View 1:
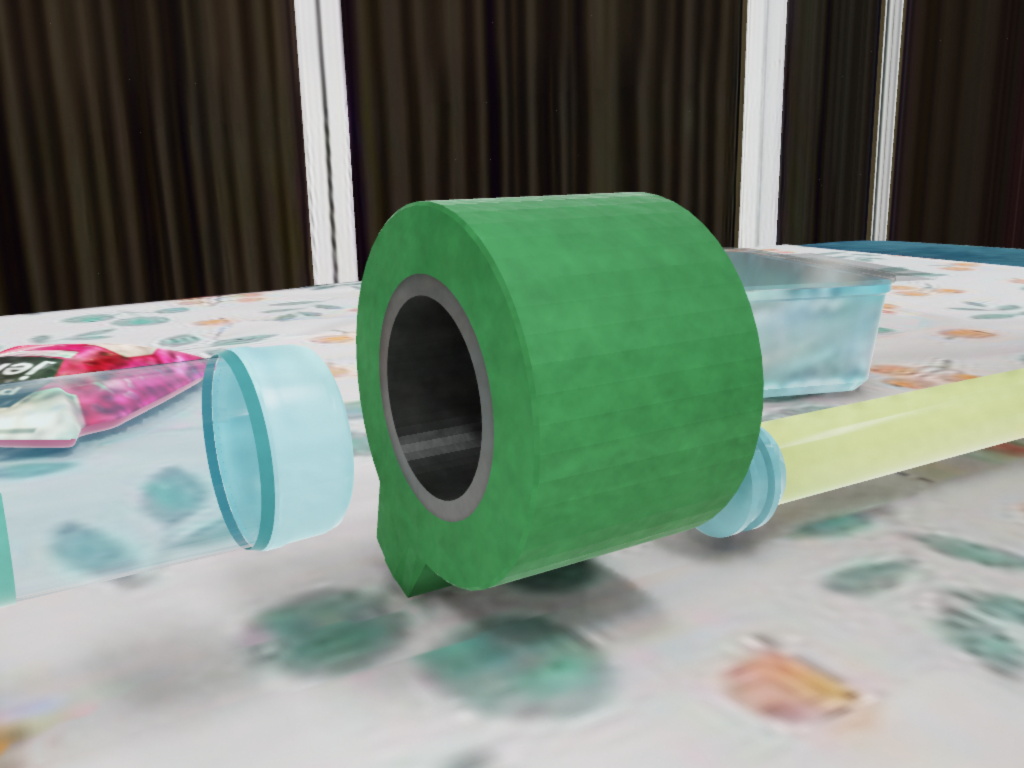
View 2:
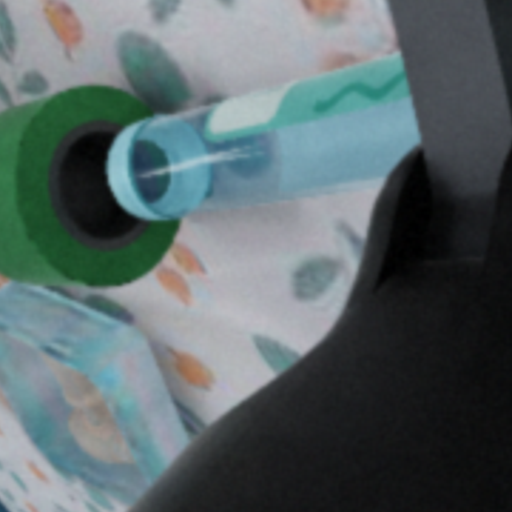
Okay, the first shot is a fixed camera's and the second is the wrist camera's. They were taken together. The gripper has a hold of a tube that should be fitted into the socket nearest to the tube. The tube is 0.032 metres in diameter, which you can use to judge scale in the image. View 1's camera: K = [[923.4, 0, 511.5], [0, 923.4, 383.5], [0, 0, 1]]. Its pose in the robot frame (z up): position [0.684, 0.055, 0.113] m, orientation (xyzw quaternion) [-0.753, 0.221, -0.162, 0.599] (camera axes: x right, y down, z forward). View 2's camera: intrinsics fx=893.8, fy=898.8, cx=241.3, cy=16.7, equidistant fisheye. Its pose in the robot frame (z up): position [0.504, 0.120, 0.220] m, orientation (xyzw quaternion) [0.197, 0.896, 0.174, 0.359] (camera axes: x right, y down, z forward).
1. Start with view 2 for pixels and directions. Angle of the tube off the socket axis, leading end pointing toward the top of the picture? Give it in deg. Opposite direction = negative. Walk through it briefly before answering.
Leading end at [145, 171]
50 mm back along its center line: [250, 151]
If it were straight, that would be at [252, 153]
The difference has a component of 2.3 px toward the top of the picture
At about 3.67 px/mm, that's 2.3 / 3.67 = 0.6 mm
Its back end leans asin(0.6 / 50) = 1° that way, so its leading end points toward the bottom of the picture
Final answer: -1

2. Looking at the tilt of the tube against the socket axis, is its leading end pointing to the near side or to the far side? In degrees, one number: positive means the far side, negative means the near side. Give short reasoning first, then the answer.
If it were straight, the tube would be seen about 36° from end-on
It's seen about 36° from end-on
Its back end leans 36 - 36 = 0°
Final answer: 0

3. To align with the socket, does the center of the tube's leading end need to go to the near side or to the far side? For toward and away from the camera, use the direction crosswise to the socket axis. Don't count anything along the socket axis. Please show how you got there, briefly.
View 2: leading end at [145, 171], socket at [105, 185]
View 1: leading end at [320, 436], socket at [430, 398]
Let g be the gap along the axis, d the offset away from view 2's camera, and s the offset downward in view 2
s ≈ -2.3 mm
In view 2 it looks 13.2 mm out along the axis: 0.55 g + 0.83 d + 0.01 s = 13.2
In view 1 it looks 18.6 mm out along the axis: 0.9 g + 0.29 d + 0.32 s = 18.6
Solving: g = 20.8 mm, d = 2.2 mm
Final answer: Near side
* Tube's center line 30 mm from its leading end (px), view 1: [125, 471]
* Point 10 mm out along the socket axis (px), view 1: [377, 407]
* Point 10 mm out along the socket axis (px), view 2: [122, 182]
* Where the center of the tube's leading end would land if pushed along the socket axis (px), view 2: [109, 177]
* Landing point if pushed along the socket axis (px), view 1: [433, 416]
